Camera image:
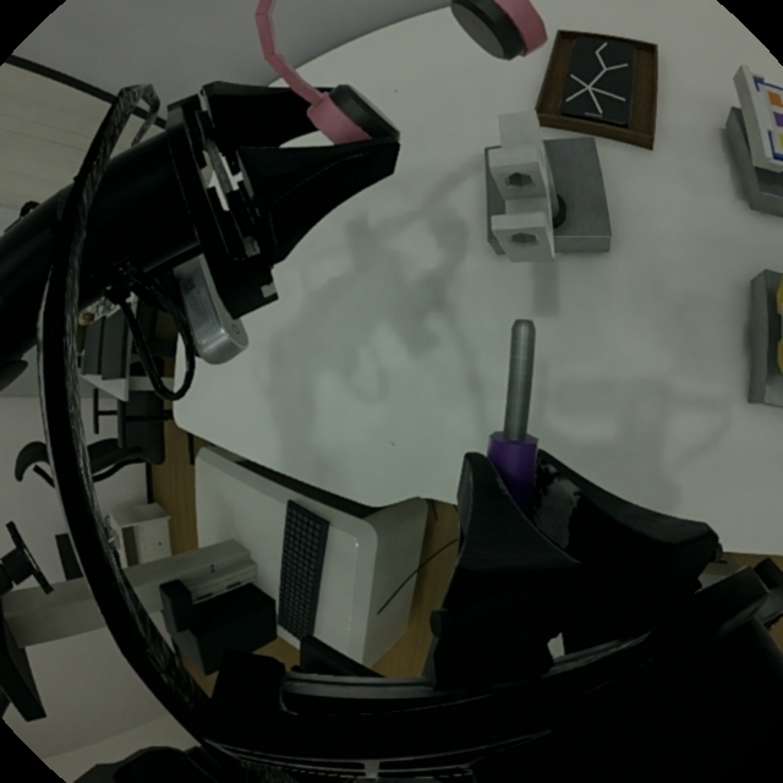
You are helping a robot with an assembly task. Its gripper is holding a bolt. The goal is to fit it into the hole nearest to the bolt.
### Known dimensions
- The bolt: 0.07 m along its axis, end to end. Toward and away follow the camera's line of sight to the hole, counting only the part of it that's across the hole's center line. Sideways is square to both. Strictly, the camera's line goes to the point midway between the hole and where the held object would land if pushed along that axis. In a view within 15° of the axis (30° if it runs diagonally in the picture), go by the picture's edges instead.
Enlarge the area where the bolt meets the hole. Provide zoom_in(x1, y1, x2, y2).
zoom_in(400, 140, 680, 420)
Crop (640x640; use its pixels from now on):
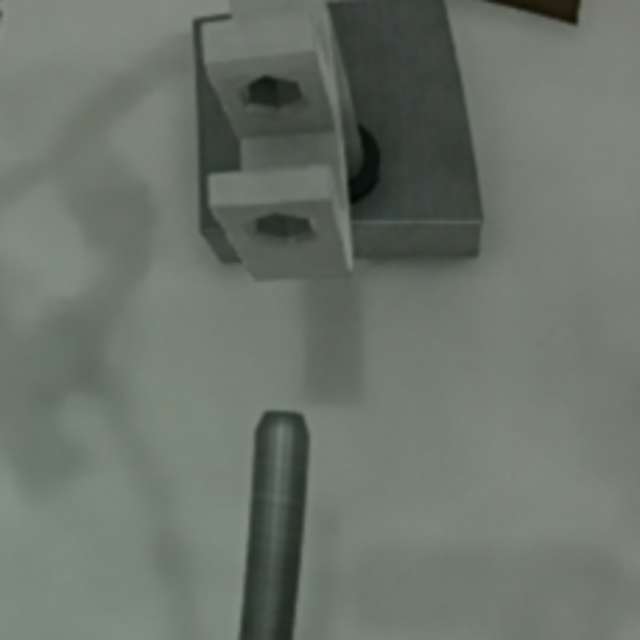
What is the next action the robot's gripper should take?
Tilt the bolt's tail end 8° to the near side, pivoting on its leading end. Shift the bolt 5.5 mm to the far side. Then guide it straight in.
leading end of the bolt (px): (283, 411)
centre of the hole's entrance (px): (281, 230)
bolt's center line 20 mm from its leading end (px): (274, 555)
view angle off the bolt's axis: 86°
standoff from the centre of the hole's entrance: 29.9 mm
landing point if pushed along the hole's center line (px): (280, 215)
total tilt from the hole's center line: 8°
